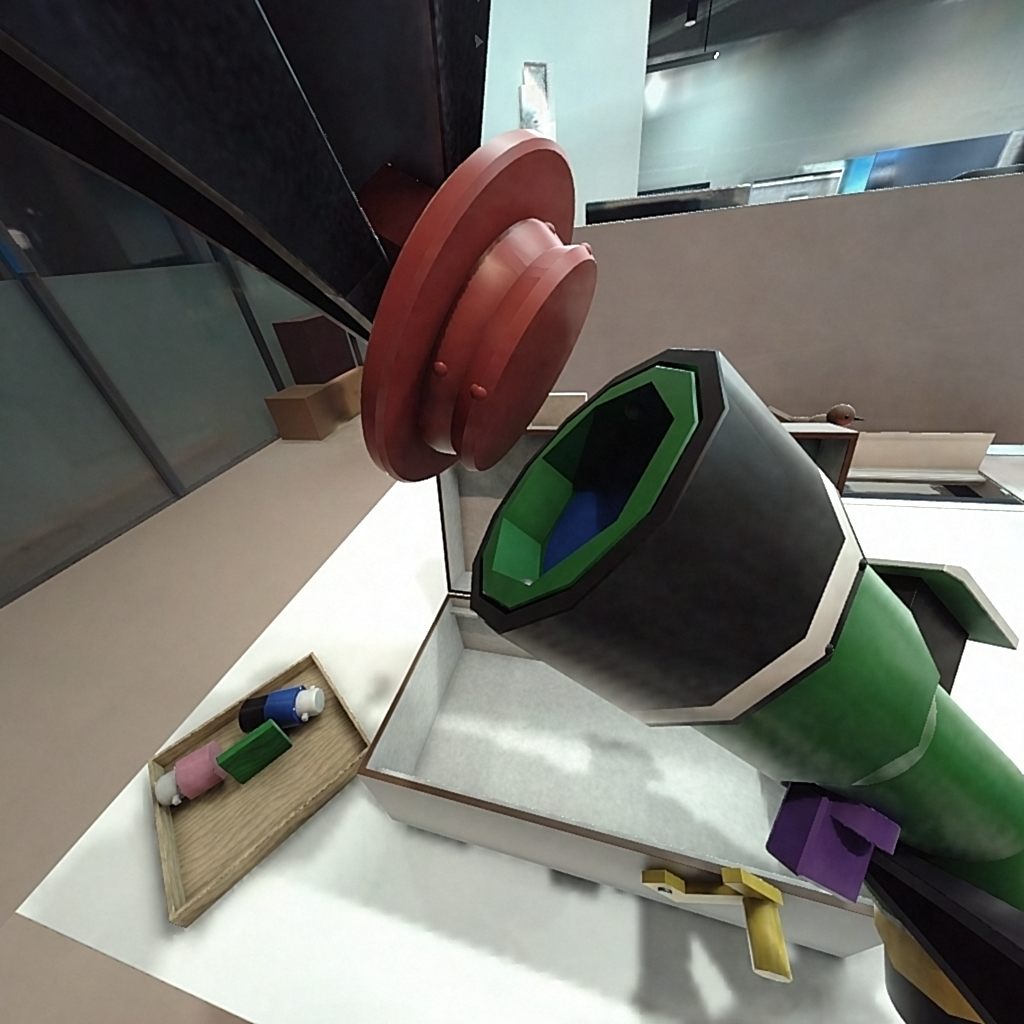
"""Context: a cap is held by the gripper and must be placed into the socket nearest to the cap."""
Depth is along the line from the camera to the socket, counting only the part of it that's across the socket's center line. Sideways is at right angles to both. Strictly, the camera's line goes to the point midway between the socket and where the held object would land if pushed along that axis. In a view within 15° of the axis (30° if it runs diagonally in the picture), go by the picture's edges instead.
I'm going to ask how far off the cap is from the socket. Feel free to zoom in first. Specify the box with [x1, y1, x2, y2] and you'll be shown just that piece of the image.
[250, 90, 810, 650]
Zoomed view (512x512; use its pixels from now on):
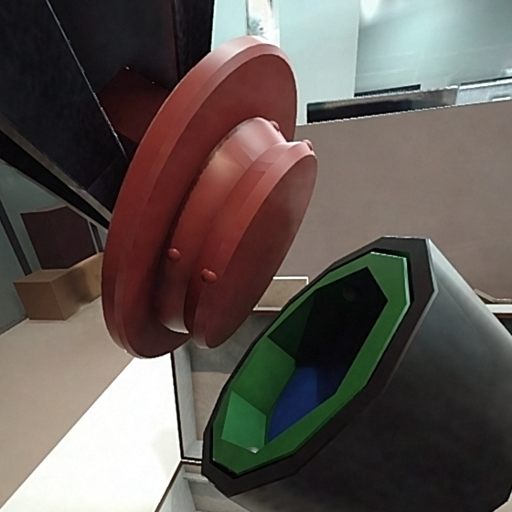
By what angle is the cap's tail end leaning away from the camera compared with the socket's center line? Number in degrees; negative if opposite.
22
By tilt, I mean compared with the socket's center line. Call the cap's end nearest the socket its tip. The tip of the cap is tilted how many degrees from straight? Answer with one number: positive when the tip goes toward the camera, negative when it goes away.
+22°
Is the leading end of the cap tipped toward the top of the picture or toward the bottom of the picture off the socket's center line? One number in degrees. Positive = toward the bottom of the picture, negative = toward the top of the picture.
-9
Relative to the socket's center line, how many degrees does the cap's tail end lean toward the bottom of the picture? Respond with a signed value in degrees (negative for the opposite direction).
9
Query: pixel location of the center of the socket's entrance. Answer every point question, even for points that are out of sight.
(290, 356)
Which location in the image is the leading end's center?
(261, 263)
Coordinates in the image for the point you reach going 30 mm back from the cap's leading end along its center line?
(138, 189)
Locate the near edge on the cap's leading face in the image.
(236, 240)
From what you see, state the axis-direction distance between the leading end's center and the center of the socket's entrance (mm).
16.0 mm
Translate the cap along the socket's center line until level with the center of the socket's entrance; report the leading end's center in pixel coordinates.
(318, 315)
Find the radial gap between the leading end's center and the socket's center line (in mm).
10.6 mm
